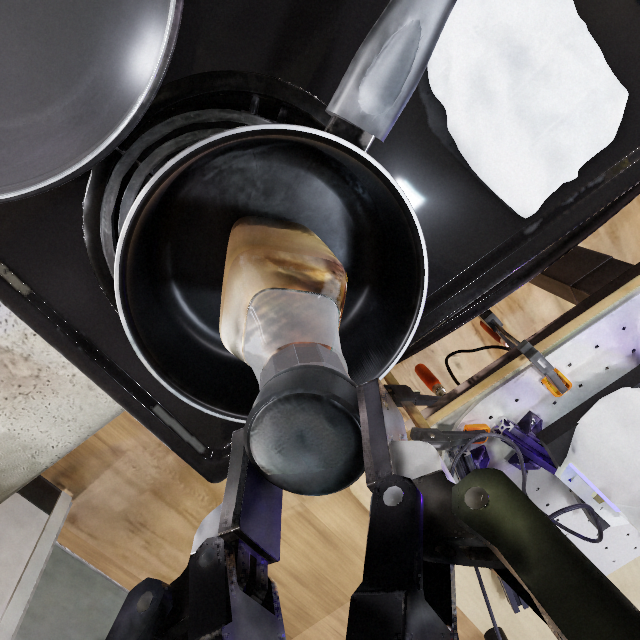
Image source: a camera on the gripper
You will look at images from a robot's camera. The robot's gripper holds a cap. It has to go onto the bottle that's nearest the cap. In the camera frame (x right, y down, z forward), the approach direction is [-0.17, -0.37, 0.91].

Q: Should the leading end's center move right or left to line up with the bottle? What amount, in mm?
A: 0.1 mm left
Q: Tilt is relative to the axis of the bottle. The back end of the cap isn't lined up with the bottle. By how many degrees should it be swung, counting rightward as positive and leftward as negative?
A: +15°
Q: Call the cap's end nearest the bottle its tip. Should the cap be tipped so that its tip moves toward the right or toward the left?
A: Its tip should move toward the left.
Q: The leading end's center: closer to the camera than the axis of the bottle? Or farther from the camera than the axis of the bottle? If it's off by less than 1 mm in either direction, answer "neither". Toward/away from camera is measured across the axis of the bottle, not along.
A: neither
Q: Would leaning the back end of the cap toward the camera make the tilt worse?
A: Yes
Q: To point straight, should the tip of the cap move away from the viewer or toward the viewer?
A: toward
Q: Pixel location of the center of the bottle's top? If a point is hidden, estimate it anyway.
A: (310, 405)
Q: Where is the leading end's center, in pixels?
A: (313, 415)
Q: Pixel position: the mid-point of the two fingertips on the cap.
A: (316, 421)
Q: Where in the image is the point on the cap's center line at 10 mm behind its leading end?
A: (309, 430)
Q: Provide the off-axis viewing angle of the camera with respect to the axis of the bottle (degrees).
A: 33
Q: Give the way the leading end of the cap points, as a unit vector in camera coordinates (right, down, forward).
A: [0.11, -0.29, 0.95]
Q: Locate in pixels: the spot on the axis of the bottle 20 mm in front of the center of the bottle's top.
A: (319, 439)
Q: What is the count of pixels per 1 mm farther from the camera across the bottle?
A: 2.4
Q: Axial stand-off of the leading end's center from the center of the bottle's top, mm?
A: 6.2 mm
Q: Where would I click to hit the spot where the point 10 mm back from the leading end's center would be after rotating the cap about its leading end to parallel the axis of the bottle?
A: (317, 432)
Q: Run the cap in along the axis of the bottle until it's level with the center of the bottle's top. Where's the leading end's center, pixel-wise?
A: (310, 405)
